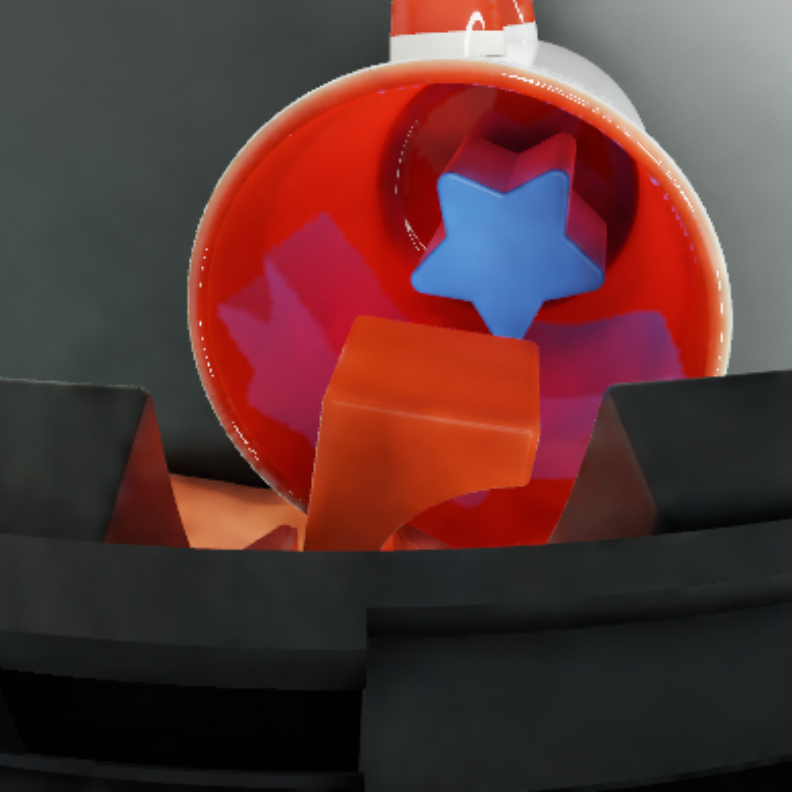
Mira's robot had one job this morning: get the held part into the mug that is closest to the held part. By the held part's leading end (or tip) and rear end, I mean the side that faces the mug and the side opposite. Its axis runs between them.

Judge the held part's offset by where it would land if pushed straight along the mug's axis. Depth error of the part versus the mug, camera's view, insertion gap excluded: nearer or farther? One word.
farther
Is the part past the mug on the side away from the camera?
Yes
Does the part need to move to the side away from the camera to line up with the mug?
No
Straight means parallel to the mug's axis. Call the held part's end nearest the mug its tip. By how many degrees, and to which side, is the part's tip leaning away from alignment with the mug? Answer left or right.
5 degrees, left
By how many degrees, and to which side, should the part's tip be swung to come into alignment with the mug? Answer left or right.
5 degrees, right
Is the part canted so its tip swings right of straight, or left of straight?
Left
